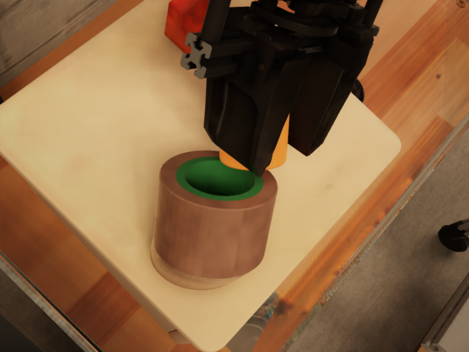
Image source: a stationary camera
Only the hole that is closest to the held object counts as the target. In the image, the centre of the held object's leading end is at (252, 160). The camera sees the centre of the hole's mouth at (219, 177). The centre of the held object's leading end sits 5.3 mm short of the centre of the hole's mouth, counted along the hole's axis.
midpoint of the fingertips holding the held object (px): (261, 146)
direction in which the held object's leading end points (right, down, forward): [-0.03, 0.94, 0.35]
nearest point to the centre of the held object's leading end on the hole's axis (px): (221, 165)
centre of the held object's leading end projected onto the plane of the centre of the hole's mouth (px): (250, 171)
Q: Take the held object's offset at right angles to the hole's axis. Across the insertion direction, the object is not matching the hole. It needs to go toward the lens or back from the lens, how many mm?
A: Toward the lens, 8.7 mm.
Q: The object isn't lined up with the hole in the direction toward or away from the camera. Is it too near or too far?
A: Too far
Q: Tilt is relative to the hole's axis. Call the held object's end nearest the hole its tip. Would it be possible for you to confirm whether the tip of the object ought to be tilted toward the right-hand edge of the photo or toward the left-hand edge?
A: It ought to be tilted toward the left-hand edge.
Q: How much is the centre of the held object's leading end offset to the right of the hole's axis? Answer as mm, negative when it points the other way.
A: 11.7
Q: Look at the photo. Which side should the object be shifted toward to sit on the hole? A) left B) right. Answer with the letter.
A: A
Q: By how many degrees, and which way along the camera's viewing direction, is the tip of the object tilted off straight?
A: 8° toward the camera
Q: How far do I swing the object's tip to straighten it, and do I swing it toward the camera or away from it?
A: 8°, away from the camera
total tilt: 10 degrees
